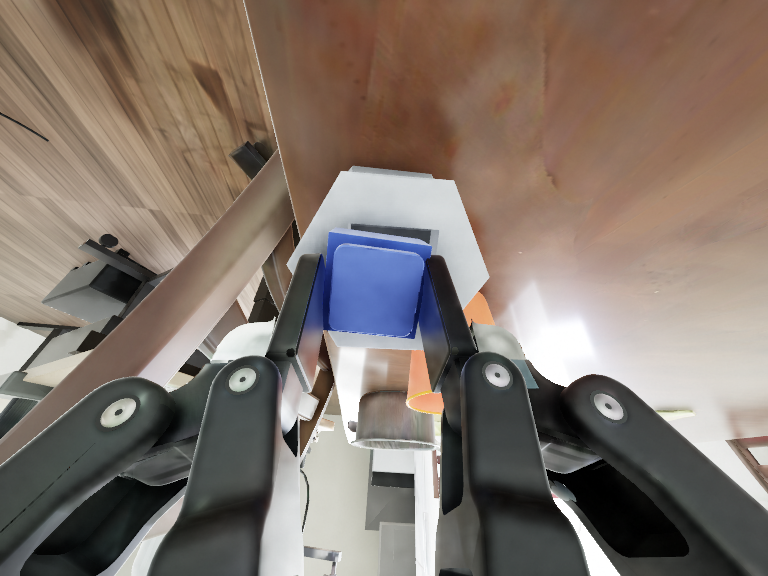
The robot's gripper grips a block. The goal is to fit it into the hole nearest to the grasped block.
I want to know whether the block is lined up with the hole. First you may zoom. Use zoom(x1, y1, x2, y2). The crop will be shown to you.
zoom(230, 160, 490, 420)
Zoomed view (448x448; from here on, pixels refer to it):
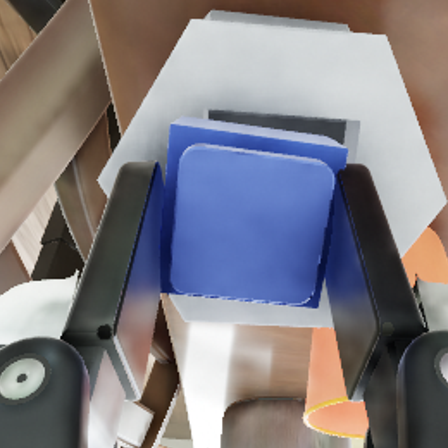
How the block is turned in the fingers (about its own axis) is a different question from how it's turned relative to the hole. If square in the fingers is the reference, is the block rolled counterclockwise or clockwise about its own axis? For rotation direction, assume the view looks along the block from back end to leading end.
clockwise
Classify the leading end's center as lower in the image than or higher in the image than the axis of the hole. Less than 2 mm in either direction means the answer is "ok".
ok
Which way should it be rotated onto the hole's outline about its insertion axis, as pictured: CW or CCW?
CCW
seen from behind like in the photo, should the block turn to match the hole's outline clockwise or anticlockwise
anticlockwise
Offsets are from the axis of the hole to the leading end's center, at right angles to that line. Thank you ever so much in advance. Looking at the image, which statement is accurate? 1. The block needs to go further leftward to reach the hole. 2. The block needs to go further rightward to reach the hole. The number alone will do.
2
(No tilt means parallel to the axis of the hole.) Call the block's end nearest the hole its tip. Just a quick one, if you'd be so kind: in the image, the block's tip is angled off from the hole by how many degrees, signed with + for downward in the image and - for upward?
+2°
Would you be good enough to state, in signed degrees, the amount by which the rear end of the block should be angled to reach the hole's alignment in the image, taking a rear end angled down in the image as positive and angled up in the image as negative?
+2°
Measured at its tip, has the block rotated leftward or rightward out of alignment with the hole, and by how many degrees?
Leftward, 2°
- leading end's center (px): (246, 198)
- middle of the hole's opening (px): (276, 192)
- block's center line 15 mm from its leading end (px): (248, 216)
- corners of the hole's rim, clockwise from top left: (203, 108), (361, 120), (341, 265), (198, 258)
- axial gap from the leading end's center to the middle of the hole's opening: 3 mm
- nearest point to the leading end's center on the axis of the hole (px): (277, 195)
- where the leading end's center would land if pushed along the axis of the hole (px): (246, 194)
